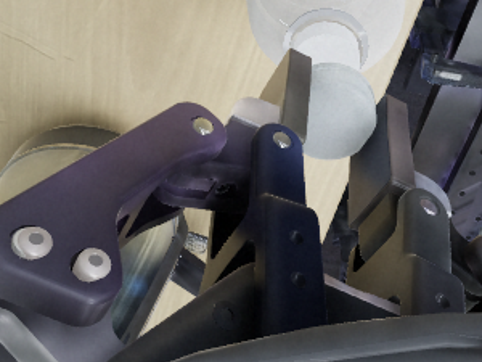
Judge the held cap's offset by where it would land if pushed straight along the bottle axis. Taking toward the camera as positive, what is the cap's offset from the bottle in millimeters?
-2.1 mm
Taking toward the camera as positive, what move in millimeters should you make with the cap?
2.1 mm
